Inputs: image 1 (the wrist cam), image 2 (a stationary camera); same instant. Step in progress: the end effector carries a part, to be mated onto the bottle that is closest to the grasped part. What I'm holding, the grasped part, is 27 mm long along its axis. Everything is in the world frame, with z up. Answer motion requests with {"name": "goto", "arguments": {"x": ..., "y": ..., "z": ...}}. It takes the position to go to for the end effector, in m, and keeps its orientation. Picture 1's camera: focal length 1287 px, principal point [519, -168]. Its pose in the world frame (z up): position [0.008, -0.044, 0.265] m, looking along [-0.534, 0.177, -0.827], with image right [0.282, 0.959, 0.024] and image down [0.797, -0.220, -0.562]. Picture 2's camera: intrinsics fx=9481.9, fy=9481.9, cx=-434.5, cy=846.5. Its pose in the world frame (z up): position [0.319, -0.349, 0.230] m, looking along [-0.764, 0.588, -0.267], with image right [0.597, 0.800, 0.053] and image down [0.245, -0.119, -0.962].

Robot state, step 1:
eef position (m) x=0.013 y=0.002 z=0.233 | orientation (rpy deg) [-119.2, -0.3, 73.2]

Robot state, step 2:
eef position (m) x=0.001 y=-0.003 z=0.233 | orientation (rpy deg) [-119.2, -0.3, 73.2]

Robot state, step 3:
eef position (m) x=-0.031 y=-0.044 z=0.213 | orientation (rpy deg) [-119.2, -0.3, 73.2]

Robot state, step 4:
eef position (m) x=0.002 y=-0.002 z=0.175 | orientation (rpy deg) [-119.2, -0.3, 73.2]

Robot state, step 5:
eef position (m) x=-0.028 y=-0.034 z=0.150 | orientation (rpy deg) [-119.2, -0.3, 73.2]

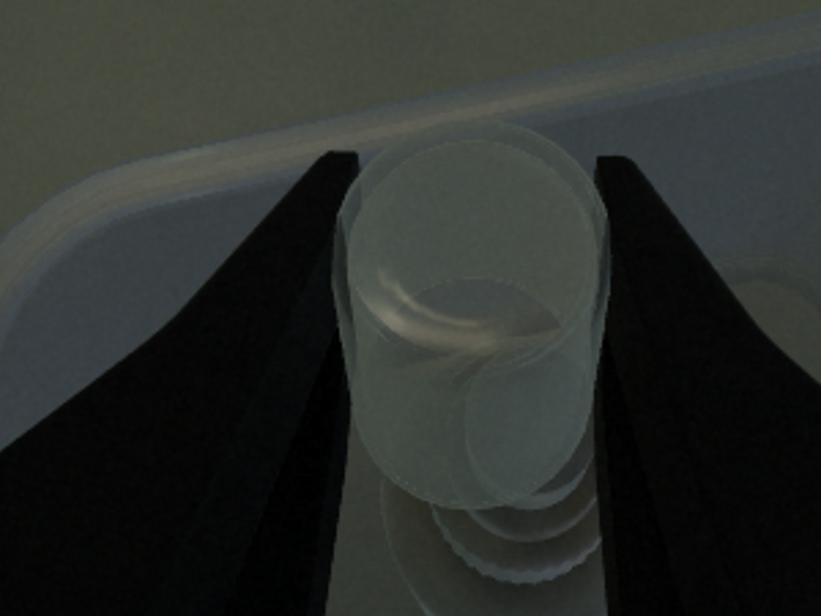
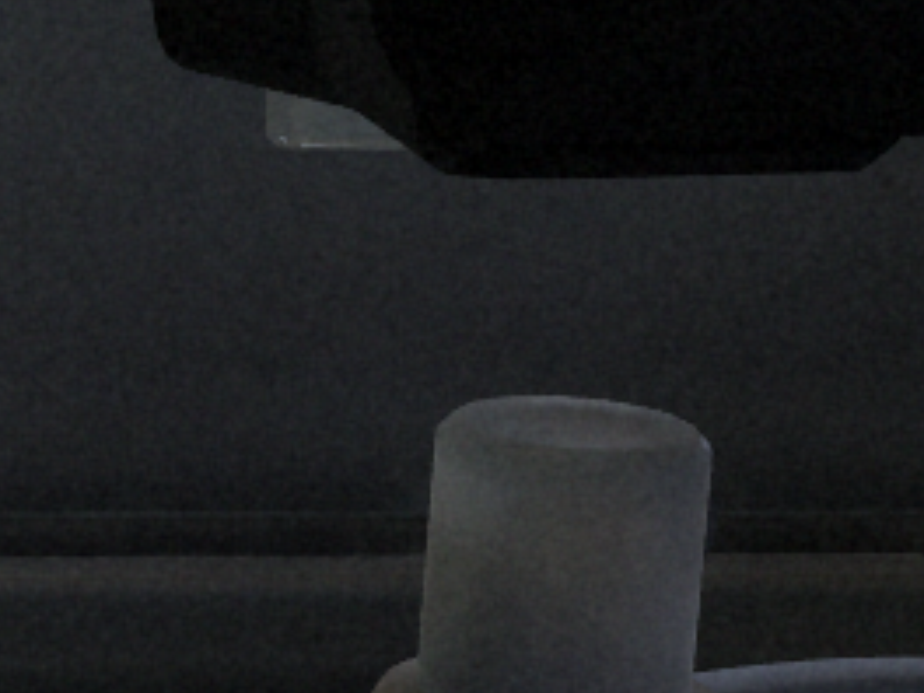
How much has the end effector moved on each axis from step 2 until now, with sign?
x=-0.029 y=-0.031 z=-0.083
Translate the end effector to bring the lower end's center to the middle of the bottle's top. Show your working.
Now at x=-0.028 y=-0.034 z=0.150
Move by x=0.002 y=0.006 z=-0.014
x: -0.028 + 0.002 = -0.026
y: -0.034 + 0.006 = -0.028
z: 0.150 - 0.014 = 0.136
So: {"name": "goto", "arguments": {"x": -0.026, "y": -0.028, "z": 0.136}}
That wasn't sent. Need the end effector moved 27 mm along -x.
{"name": "goto", "arguments": {"x": -0.055, "y": -0.034, "z": 0.150}}
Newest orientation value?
[-119.2, -0.3, 73.2]
